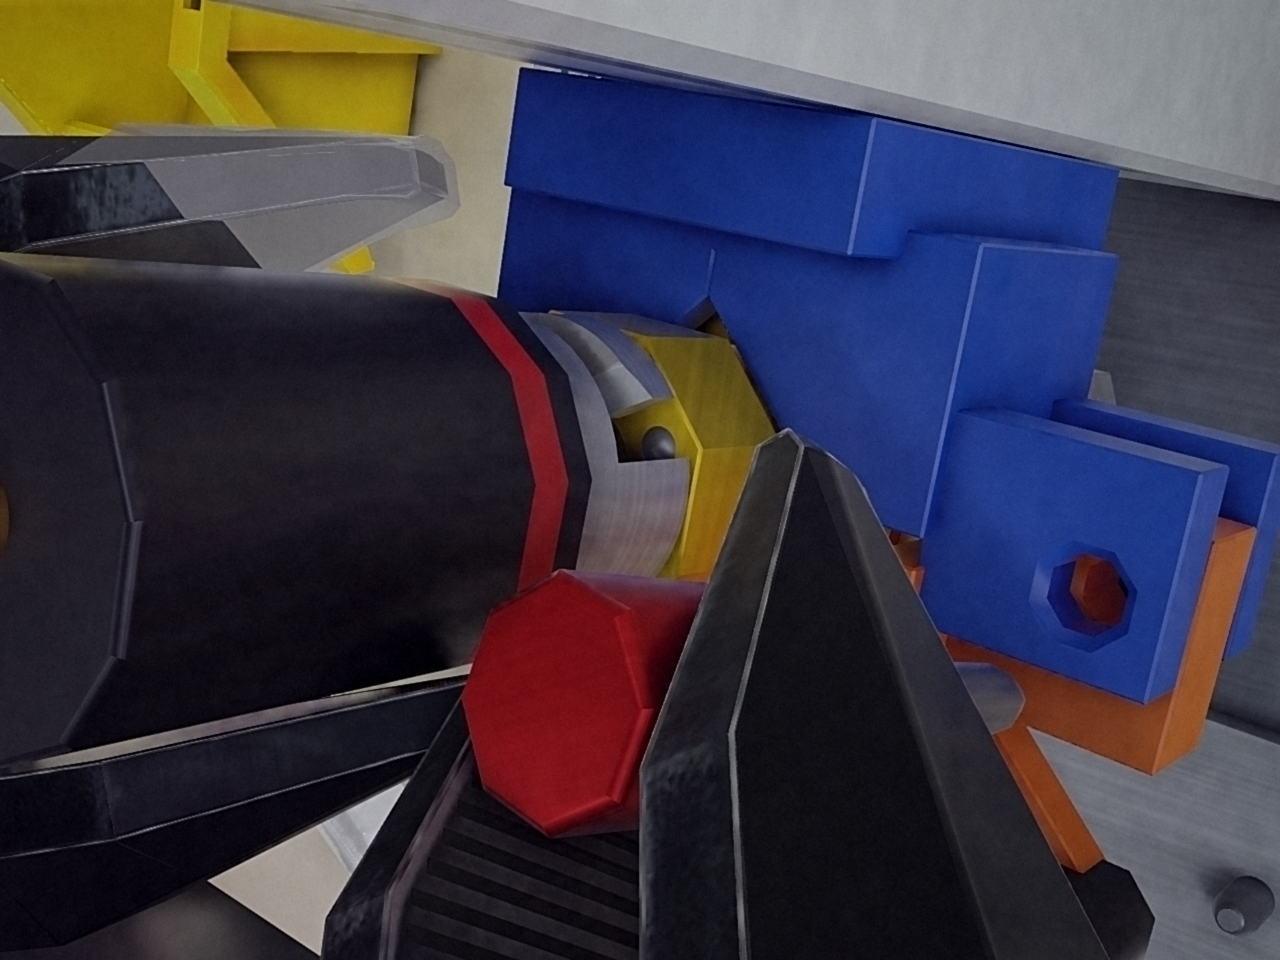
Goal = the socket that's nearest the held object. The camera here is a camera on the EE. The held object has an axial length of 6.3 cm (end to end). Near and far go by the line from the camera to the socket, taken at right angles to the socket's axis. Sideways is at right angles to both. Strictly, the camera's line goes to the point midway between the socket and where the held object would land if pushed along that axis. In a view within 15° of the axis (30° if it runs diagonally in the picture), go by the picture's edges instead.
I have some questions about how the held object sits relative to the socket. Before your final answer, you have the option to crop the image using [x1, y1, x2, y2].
[790, 470, 1280, 960]
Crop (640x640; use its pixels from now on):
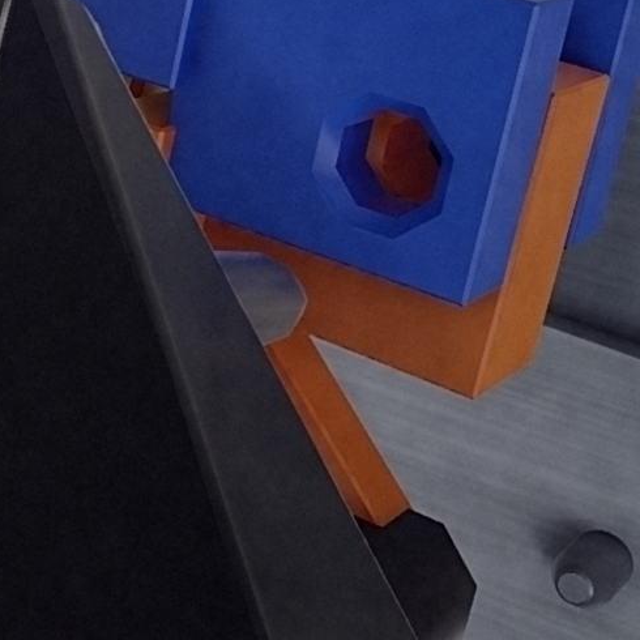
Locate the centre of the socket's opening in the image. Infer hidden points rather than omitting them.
(381, 165)
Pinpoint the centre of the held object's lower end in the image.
(290, 299)
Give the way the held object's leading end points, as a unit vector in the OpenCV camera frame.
[0.63, 0.11, 0.77]
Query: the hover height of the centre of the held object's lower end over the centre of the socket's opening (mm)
6.1 mm
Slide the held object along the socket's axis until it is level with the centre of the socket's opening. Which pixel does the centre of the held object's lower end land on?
(326, 283)
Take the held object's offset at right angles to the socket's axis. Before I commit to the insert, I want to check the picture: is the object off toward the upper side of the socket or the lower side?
It's off toward the lower side in the picture.
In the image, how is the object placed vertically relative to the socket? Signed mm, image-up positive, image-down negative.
-6.2 mm
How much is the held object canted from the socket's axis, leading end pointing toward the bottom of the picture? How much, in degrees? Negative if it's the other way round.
10
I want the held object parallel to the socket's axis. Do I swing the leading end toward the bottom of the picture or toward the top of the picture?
up
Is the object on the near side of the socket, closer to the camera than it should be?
No
